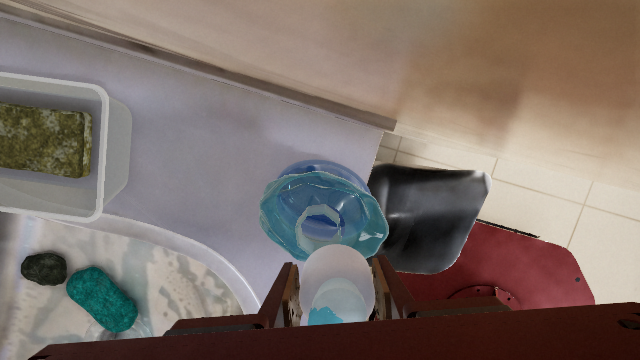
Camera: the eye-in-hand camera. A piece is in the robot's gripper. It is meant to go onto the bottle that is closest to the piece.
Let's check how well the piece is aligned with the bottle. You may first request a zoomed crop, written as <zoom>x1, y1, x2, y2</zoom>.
<zoom>270, 180, 450, 360</zoom>
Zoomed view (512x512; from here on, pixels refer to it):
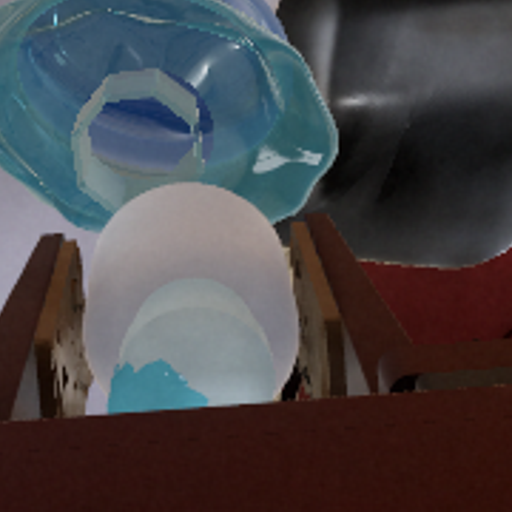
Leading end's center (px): (188, 277)
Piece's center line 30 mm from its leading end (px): (192, 367)
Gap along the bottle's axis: 35 mm
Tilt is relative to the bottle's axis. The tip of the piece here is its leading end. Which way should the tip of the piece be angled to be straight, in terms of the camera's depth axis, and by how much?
Away from the camera, 2°
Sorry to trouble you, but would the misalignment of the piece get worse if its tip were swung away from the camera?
No
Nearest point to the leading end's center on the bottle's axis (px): (130, 213)
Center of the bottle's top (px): (137, 154)
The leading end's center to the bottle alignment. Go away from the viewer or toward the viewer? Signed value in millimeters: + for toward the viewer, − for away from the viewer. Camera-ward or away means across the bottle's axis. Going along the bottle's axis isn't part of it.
10
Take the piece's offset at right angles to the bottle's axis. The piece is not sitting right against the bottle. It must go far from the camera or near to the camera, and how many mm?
Near to the camera, by 10 mm.
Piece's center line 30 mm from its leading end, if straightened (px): (191, 361)
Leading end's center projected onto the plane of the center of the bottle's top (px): (186, 208)
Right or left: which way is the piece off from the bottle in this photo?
It's off to the right.
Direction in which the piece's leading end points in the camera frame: [0.02, -0.17, 0.99]
